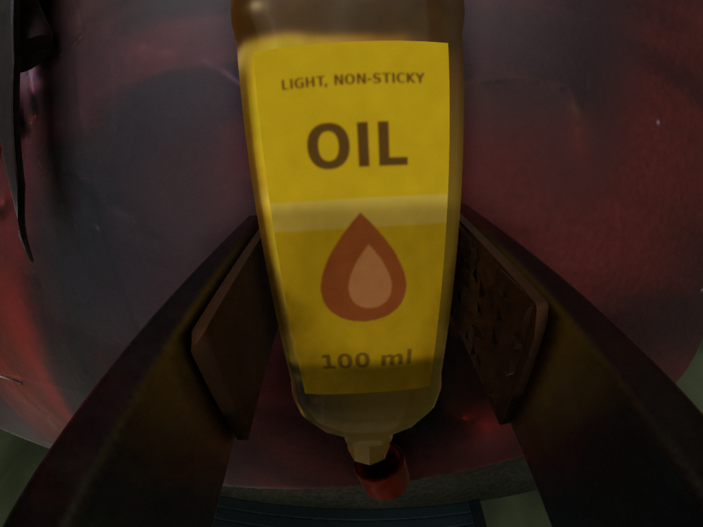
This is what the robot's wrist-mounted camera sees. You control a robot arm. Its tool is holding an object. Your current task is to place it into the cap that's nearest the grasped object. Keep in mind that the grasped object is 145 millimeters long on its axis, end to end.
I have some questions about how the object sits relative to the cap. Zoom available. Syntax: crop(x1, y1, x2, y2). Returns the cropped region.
crop(270, 300, 460, 490)
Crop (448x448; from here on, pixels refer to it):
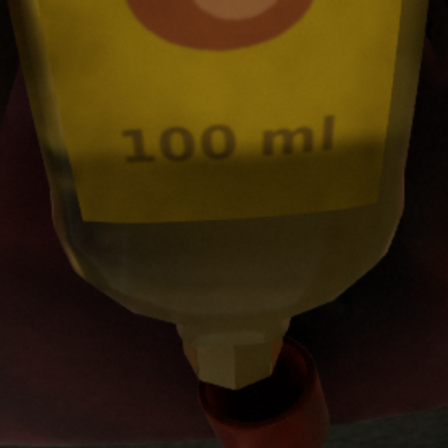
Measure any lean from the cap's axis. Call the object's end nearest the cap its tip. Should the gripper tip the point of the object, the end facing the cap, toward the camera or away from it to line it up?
Toward the camera
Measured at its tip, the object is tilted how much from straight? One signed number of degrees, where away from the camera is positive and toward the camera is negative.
+6°
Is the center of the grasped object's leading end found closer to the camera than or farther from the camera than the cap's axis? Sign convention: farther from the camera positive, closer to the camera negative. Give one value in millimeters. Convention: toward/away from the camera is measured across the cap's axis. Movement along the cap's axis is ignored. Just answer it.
2.1
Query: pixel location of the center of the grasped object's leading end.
(233, 348)
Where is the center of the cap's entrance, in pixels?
(255, 378)
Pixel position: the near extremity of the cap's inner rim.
(271, 418)
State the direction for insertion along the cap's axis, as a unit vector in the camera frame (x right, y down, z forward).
[0.24, 0.89, 0.40]
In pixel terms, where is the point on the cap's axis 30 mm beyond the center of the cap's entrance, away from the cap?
(215, 271)
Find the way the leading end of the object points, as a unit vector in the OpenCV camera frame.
[0.05, 0.88, 0.46]
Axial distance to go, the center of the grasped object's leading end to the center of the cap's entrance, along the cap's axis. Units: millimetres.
7.6 mm
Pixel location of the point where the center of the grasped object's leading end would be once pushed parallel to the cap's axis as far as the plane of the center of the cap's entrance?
(242, 372)
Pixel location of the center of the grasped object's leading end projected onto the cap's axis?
(246, 355)
